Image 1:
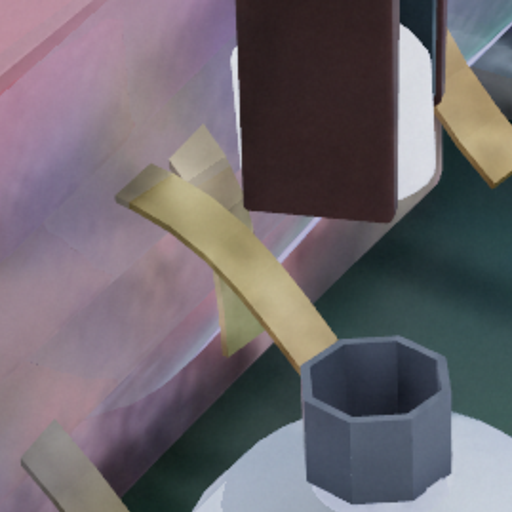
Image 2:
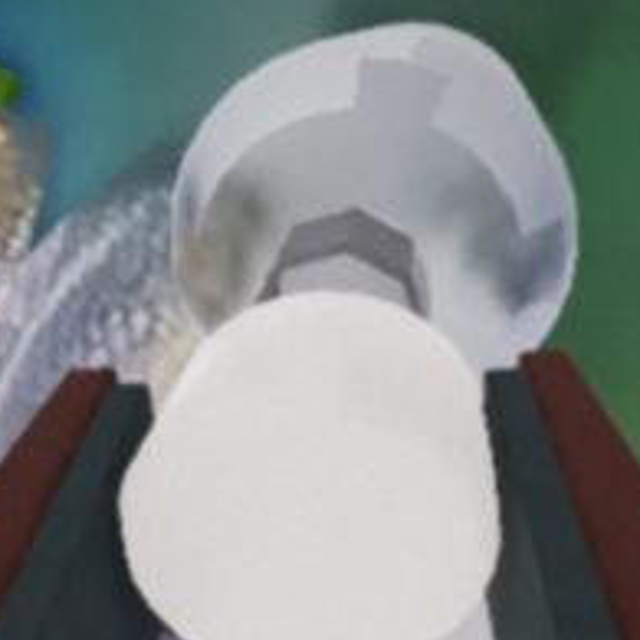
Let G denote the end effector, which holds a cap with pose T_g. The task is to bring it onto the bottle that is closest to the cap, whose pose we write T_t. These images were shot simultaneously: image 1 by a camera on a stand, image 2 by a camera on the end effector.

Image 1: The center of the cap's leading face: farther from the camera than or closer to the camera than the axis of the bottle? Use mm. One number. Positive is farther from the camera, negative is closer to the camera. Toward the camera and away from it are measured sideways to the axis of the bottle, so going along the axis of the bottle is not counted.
3
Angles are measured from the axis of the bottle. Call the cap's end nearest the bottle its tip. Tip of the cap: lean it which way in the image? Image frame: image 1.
Right
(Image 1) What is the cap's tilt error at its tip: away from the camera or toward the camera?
The tip is off by 3° toward the camera.
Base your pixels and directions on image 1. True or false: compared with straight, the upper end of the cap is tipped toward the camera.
False
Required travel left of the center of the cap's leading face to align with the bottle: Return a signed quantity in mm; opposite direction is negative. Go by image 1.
-5
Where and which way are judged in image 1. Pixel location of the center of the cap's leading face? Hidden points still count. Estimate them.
(337, 163)
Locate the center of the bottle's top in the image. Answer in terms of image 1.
(374, 377)
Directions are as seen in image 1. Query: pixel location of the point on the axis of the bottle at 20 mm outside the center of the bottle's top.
(372, 264)
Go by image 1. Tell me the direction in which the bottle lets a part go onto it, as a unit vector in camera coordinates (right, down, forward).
[0.02, 0.82, 0.57]
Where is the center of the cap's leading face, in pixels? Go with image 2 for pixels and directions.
(328, 436)
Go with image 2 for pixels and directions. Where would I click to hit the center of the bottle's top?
(339, 329)
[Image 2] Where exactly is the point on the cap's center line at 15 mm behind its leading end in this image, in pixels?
(321, 541)
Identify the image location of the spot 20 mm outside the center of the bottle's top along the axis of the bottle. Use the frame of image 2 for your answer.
(322, 405)
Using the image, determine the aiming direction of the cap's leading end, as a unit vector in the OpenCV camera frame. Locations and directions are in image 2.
[0.04, -0.37, 0.93]
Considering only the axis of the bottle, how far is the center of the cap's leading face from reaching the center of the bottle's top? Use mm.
35 mm
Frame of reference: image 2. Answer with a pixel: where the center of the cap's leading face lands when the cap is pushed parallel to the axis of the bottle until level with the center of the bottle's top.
(357, 291)
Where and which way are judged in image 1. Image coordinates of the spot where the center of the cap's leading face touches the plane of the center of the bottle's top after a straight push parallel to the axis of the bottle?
(344, 365)
